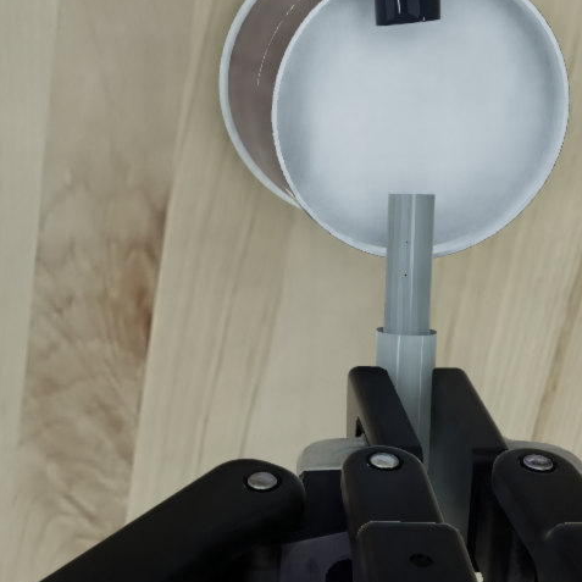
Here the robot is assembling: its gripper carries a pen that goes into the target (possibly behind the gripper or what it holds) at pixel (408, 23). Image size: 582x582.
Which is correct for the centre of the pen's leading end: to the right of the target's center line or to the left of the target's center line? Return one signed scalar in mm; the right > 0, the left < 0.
-1
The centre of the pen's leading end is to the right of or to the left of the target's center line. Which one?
left
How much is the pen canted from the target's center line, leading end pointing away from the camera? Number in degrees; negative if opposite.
11.2
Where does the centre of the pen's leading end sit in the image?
(411, 193)
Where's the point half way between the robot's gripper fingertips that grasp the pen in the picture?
(402, 412)
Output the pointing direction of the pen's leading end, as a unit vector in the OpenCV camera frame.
[0.02, -1.00, -0.09]
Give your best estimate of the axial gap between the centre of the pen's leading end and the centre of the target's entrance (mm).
32 mm
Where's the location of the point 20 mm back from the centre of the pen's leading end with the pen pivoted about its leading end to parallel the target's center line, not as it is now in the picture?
(417, 292)
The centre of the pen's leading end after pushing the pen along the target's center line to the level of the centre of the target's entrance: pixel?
(402, 24)
